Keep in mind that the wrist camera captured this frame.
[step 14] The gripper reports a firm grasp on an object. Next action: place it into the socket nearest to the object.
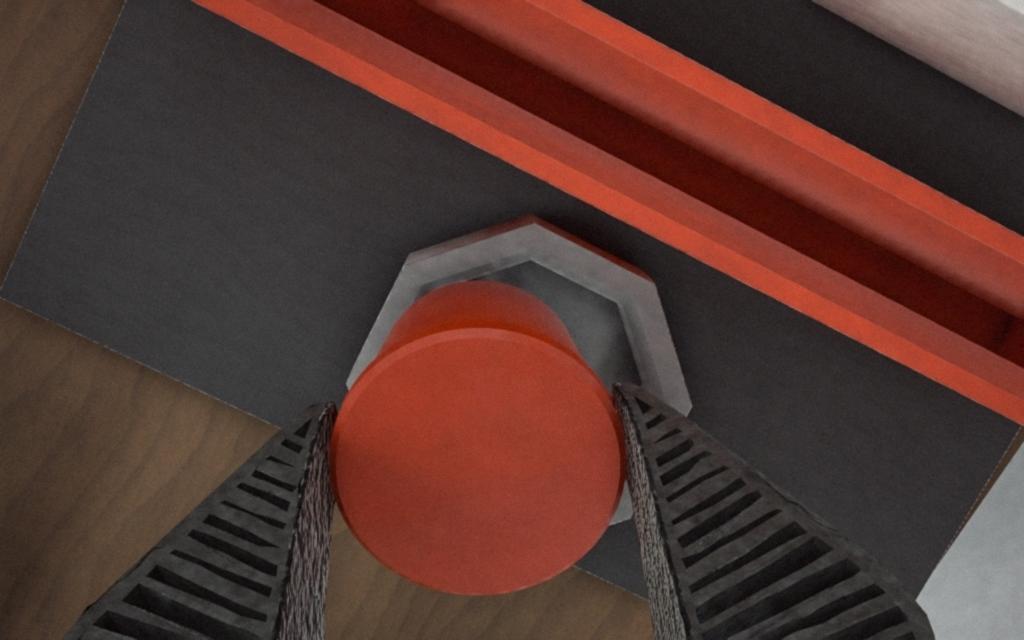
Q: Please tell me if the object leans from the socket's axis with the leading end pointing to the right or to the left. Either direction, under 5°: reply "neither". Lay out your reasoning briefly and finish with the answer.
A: Leading end at (479,374)
30 mm back along its center line: (478,457)
If it were straight, that would be at (480,426)
The difference has a component of 2.2 px to the left
At about 7.33 px/mm, that's 2.2 / 7.33 = 0.3 mm
Its rear end leans asin(0.3 / 30) = 1° that way, so its leading end points to the right
Final answer: neither
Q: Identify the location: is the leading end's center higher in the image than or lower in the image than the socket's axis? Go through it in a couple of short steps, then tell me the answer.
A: Leading end at (479,374), socket at (519,395)
Gap along the axis ≈ 5.7 mm
Pushed straight in, it lands at (479,366)
Its miss has a component of 29.3 px toward the top of the picture
Scale that way ≈ 5.8 px/mm
Offset = 29.3 / 5.8 = 5.1 mm
Final answer: Higher
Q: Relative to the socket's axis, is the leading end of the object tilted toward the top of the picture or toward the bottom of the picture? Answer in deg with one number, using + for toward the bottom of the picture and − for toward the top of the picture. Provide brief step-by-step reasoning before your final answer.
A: Leading end at (479,374)
30 mm back along its center line: (478,457)
If it were straight, that would be at (480,426)
The difference has a component of 31.4 px toward the bottom of the picture
At about 7.04 px/mm, that's 31.4 / 7.04 = 4.5 mm
Its rear end leans asin(4.5 / 30) = 9° that way, so its leading end points toward the top of the picture
Final answer: -9
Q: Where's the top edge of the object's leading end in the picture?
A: (478,279)
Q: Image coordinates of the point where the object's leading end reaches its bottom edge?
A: (479,463)
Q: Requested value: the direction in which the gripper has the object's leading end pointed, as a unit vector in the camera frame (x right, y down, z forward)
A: [-0.02, -0.34, 0.94]
